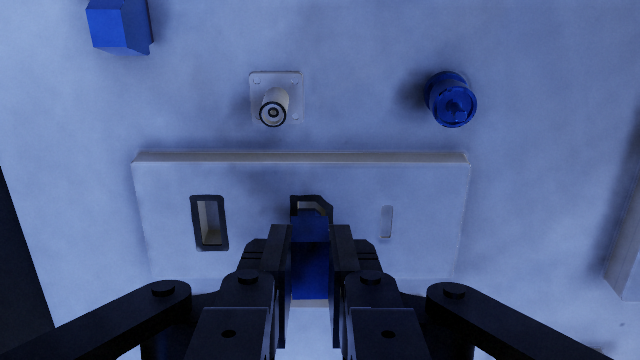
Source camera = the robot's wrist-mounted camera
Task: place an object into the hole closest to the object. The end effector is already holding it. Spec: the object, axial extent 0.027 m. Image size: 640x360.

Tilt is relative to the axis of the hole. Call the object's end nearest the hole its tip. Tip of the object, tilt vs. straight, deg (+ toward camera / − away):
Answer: -5°
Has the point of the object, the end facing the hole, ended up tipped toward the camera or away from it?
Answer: Away from it
